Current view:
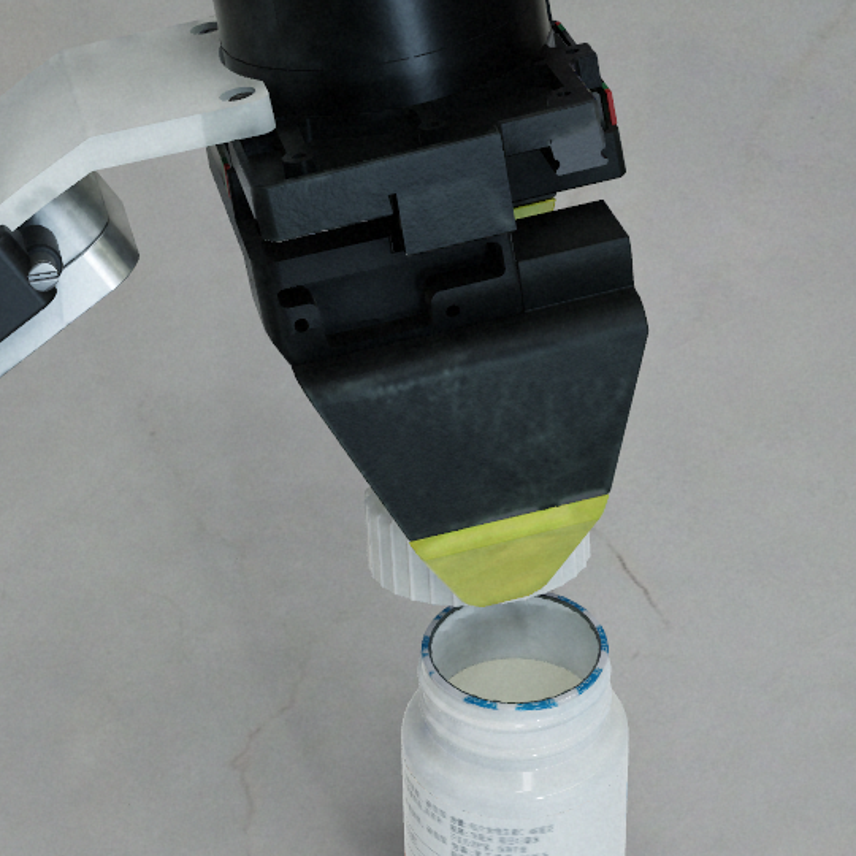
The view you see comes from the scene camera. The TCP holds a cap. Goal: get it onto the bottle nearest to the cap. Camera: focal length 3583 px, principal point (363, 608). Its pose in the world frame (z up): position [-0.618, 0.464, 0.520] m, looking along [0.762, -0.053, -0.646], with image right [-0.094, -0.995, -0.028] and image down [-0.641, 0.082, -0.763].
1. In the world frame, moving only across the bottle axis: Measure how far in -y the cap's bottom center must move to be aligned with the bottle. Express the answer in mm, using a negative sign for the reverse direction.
5.2

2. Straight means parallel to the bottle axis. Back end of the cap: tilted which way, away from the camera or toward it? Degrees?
Away from the camera, 14.4°

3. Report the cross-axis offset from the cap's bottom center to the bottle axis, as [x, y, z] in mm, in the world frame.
[-11.9, -5.2, 0.0]

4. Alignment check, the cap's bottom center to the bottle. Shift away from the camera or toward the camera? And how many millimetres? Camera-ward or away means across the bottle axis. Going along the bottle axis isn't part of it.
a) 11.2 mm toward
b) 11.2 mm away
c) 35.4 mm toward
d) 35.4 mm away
a

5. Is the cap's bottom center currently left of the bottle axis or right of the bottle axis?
Left

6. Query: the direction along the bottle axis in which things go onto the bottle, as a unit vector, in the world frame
[0.00, 0.00, -1.00]

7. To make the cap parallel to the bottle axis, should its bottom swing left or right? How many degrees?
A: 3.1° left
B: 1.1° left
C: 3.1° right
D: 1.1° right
A

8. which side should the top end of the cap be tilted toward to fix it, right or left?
right

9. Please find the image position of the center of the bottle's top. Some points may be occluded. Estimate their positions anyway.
(514, 646)

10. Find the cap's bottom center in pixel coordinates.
(479, 558)

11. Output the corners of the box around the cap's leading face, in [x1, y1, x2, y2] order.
[368, 512, 590, 607]

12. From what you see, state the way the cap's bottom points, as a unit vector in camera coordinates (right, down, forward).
[0.08, 0.90, 0.43]

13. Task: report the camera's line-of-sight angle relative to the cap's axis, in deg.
65.0°

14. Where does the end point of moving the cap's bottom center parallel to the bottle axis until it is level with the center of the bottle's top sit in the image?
(479, 608)
